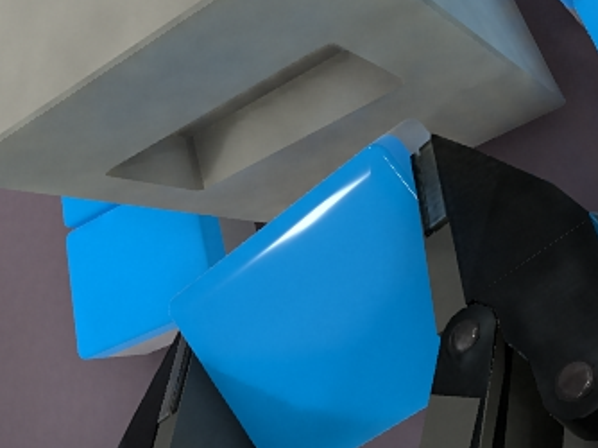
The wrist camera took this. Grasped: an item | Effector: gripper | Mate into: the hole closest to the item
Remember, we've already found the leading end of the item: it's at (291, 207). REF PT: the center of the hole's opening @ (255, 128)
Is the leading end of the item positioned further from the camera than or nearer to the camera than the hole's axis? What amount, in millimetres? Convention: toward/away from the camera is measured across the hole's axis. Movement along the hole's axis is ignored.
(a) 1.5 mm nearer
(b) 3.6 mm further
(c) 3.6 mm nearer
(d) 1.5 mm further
b
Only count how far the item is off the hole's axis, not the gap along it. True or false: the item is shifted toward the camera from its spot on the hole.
False
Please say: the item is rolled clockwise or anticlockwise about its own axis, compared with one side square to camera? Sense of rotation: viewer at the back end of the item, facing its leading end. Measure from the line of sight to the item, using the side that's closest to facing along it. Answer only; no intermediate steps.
Anticlockwise
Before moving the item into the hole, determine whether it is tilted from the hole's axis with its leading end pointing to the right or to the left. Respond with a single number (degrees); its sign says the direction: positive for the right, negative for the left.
-21
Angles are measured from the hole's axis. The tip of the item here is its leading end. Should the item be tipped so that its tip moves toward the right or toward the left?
Its tip should move toward the right.
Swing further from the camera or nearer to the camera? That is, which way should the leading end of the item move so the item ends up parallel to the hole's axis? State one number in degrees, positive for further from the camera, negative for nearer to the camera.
15
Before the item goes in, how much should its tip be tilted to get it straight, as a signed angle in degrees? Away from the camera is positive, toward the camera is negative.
+15°
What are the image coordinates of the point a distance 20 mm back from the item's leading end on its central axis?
(359, 301)
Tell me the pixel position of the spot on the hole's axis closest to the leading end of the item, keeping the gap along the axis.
(275, 205)
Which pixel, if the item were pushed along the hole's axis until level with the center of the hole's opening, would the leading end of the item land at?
(270, 131)
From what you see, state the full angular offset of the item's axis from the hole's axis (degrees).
26
